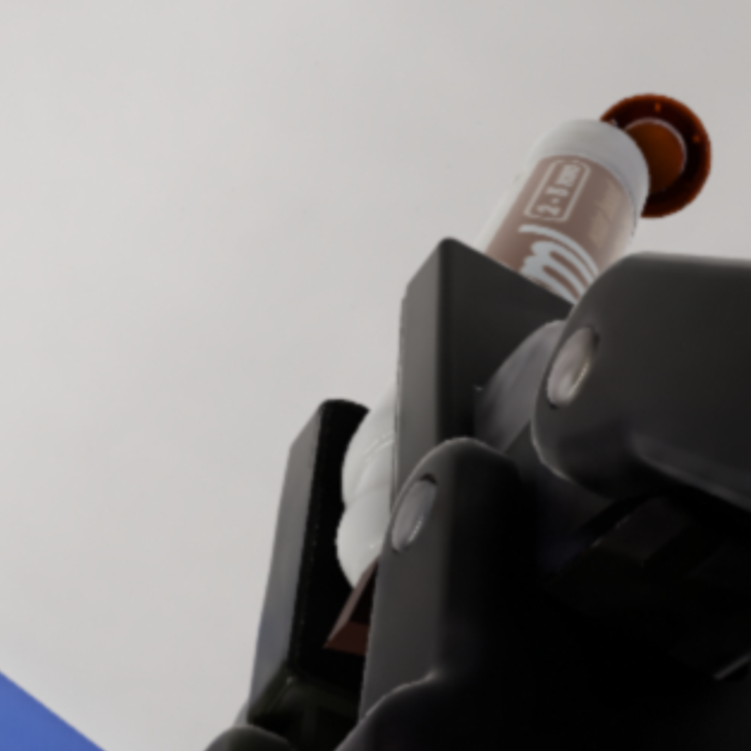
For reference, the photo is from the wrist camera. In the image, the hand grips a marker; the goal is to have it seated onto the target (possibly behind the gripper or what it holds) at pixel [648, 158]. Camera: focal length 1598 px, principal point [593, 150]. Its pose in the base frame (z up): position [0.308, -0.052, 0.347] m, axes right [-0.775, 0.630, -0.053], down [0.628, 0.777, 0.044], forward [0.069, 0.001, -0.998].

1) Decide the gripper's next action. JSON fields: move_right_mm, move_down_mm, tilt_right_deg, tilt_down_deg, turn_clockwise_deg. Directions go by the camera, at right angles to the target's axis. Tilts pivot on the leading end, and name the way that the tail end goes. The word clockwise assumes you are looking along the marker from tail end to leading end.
{"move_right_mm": 8.5, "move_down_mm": -2.6, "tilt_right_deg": 5, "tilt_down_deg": -14, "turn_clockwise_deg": 0}
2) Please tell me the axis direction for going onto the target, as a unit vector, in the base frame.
[0.00, 0.00, -1.00]
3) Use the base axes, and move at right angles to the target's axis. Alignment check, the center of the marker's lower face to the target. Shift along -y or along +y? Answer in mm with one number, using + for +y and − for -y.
3.3
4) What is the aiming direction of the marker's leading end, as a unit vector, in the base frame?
[-0.22, -0.13, -0.97]
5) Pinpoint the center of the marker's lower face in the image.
[587, 178]
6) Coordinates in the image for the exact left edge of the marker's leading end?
[525, 176]
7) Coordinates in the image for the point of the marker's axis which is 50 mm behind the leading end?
[521, 314]
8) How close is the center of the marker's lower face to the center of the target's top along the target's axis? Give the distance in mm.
Unclear when looking along the axis: probably 0 to 8 mm. A look from the side would help.
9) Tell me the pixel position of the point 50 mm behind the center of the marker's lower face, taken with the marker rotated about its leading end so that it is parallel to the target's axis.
[560, 206]
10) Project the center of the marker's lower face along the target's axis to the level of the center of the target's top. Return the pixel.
[588, 176]
